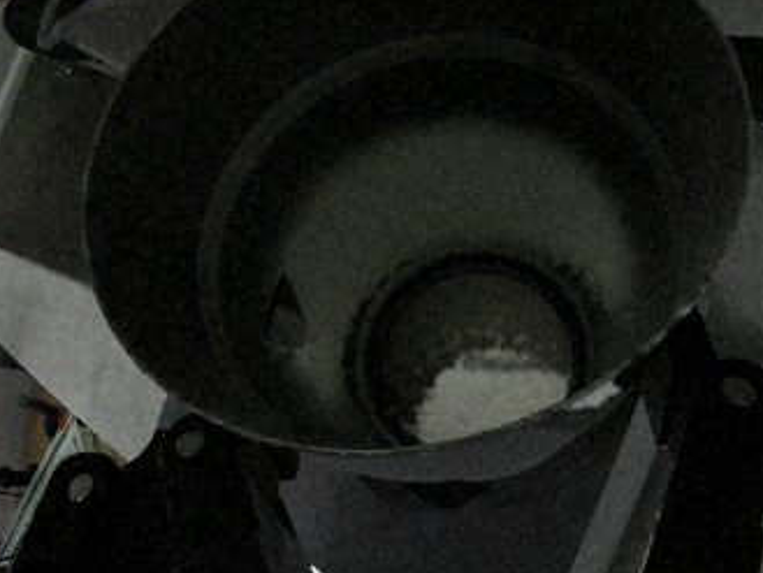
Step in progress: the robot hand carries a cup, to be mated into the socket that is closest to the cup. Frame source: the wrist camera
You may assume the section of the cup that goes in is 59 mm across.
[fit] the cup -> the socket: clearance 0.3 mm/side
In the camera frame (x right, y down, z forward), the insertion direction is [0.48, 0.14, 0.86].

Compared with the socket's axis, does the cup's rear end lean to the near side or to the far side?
Near side
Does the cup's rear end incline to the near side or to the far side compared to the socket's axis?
Near side
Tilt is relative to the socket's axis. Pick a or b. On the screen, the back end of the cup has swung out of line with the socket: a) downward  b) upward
b
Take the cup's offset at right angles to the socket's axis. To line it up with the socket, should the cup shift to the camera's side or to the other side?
the other side
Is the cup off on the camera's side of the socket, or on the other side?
the camera's side
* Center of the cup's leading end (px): (476, 362)
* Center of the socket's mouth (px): (422, 403)
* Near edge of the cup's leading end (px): (584, 392)
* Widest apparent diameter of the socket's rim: 217 px
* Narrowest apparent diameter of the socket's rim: 180 px
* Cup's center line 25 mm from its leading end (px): (465, 328)
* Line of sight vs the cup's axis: 16 degrees
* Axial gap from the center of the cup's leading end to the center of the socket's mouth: 12 mm
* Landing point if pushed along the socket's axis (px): (499, 368)
